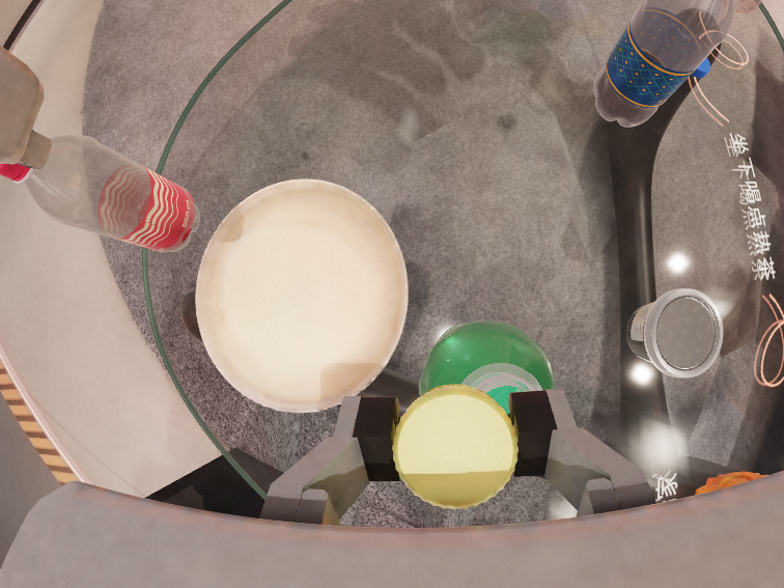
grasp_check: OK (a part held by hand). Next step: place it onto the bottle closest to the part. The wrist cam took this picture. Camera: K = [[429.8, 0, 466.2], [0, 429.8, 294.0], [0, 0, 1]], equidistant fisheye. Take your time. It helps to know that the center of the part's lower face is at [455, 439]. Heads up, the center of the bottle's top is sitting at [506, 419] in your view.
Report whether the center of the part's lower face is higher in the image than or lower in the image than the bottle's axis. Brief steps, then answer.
Leading end at [455, 439], bottle at [506, 419]
Gap along the axis ≈ 14.5 mm
Pushed straight on, it lands at [454, 427]
Its miss has a component of 6.5 px down in the image
Scale that way ≈ 3.09 px/mm
Offset = 6.5 / 3.09 = 2.1 mm
Answer: lower

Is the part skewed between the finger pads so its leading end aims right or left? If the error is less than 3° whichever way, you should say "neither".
neither

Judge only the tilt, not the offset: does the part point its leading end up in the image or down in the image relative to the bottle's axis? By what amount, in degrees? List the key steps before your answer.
Leading end at [455, 439]
10 mm back along its center line: [455, 445]
If it were straight, that would be at [455, 449]
The difference has a component of 4.1 px up in the image
At about 3.69 px/mm, that's 4.1 / 3.69 = 1.1 mm
Its back end leans asin(1.1 / 10) = 6° that way, so its leading end points down in the image
Answer: down, 6°

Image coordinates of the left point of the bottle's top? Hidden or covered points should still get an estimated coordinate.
[465, 420]

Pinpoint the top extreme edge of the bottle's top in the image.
[507, 379]

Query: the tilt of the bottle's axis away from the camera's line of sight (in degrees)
15°

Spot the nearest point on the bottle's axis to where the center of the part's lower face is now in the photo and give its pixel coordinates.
[513, 430]
